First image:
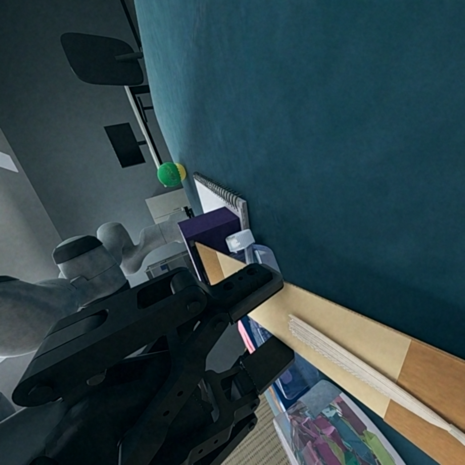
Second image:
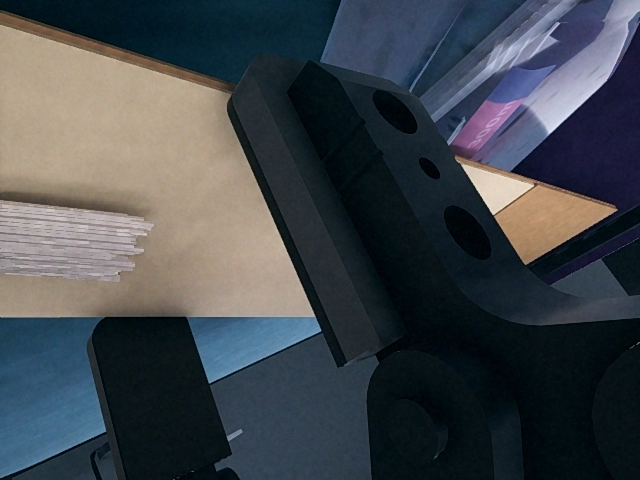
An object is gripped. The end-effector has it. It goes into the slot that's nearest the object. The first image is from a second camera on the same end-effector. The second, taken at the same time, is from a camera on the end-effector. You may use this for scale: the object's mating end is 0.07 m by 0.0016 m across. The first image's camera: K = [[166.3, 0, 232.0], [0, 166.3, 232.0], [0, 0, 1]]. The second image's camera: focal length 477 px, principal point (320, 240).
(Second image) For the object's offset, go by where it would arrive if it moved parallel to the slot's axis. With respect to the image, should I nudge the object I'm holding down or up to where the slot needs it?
up
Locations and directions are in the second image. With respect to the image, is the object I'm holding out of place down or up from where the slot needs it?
down
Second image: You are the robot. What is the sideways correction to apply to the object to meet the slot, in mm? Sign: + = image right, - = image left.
+9.7 mm
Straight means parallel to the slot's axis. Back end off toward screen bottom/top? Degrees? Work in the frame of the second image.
Toward screen top, 8°
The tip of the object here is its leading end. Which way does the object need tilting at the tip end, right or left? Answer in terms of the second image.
Left
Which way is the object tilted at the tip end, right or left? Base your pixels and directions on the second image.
Right
